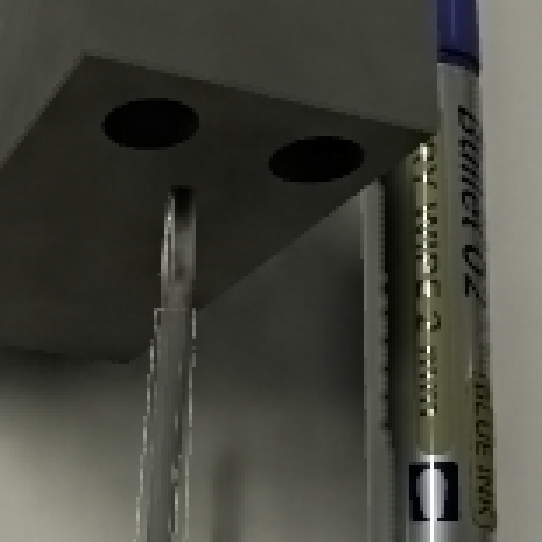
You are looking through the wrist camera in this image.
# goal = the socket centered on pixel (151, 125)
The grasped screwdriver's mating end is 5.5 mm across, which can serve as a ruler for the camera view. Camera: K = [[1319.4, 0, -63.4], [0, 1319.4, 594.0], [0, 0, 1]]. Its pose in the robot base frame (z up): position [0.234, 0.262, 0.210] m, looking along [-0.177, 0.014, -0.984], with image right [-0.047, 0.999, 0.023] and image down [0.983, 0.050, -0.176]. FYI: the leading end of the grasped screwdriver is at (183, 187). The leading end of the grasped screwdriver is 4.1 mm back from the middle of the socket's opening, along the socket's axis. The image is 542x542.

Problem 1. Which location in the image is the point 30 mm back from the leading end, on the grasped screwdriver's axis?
(166, 449)
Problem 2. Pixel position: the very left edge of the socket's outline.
(102, 127)
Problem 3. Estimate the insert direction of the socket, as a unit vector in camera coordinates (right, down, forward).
[0.05, -0.98, 0.18]
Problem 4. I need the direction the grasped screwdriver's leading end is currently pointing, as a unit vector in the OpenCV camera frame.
[0.03, -0.98, -0.17]
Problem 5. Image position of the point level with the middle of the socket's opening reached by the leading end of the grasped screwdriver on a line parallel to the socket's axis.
(183, 154)
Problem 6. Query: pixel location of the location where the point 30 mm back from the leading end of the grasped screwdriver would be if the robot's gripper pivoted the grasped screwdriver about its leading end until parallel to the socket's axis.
(179, 438)
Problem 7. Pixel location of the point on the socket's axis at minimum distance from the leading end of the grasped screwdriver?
(150, 158)
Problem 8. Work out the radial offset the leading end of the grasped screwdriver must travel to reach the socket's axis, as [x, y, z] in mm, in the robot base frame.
[0.0, -4.8, 5.9]
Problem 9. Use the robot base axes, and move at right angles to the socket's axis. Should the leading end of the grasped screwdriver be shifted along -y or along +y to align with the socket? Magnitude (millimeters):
-y, 4.8 mm
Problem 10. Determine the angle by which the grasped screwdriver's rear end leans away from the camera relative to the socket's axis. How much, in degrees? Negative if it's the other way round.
+20
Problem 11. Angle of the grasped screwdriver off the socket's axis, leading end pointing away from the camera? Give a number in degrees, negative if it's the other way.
-20
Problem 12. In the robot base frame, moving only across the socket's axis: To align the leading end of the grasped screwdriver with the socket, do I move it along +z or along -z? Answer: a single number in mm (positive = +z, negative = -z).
+5.9
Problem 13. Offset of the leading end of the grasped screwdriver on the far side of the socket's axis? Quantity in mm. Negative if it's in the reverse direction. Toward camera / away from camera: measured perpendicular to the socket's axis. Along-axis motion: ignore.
+6.7
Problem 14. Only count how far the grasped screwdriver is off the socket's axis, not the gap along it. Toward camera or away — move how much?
6.7 mm toward the camera.
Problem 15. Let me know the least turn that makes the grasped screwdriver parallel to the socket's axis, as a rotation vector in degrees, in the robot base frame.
[0, -20, -1]
